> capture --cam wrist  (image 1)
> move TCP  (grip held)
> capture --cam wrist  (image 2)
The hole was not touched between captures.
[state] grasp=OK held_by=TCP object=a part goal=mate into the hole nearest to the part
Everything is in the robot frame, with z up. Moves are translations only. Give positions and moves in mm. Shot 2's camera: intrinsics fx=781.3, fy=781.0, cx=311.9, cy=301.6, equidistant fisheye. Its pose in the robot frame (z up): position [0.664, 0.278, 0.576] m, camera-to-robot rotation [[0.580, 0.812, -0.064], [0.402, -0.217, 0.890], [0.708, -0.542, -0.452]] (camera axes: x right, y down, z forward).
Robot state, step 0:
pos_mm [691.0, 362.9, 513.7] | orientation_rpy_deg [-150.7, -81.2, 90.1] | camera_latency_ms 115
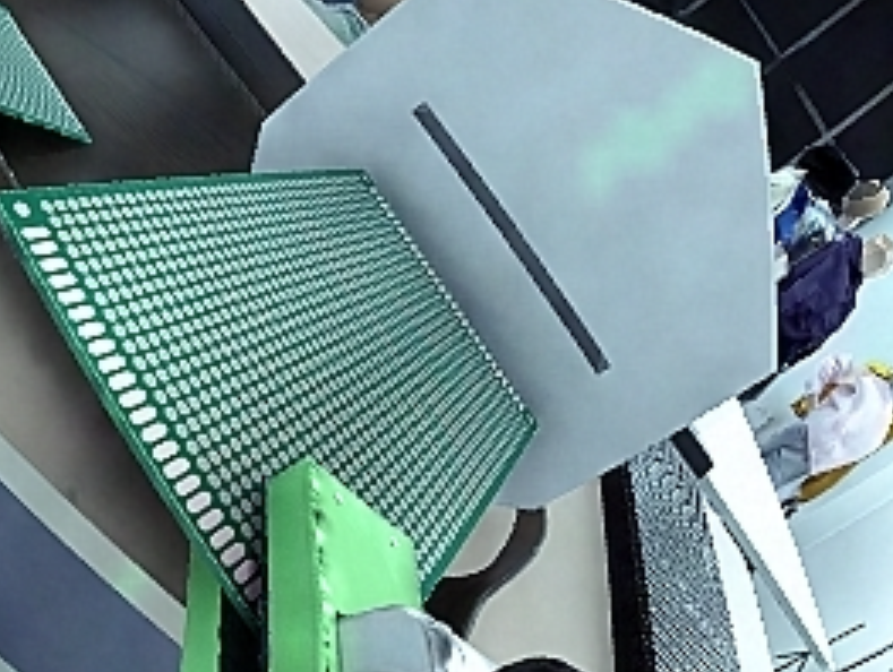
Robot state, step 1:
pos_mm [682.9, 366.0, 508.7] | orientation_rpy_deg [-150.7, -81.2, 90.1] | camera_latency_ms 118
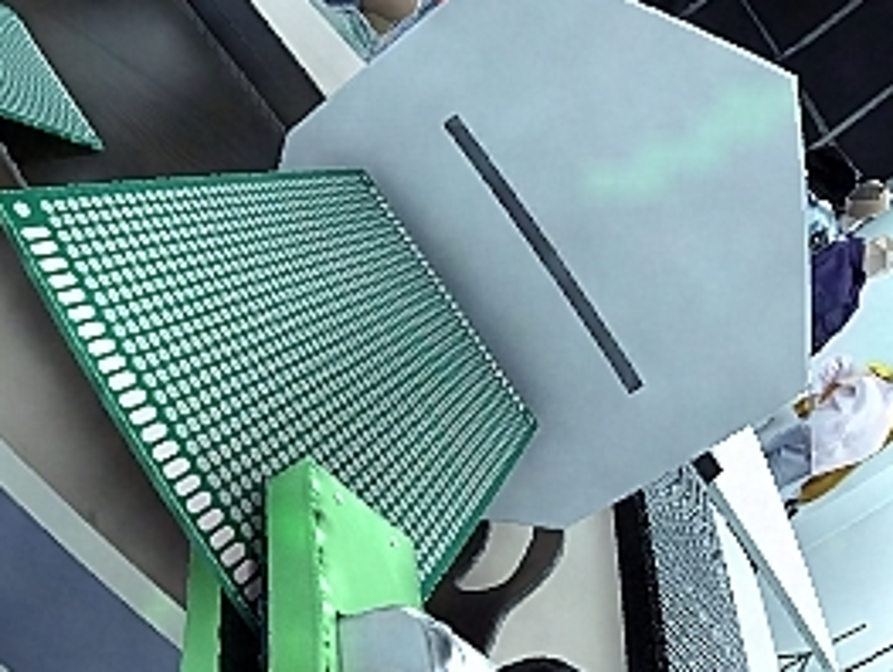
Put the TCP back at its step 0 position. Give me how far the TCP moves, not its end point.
[8.1, -3.1, 5.0]
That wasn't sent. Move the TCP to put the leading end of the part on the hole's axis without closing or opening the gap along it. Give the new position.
[688.4, 366.0, 534.8]
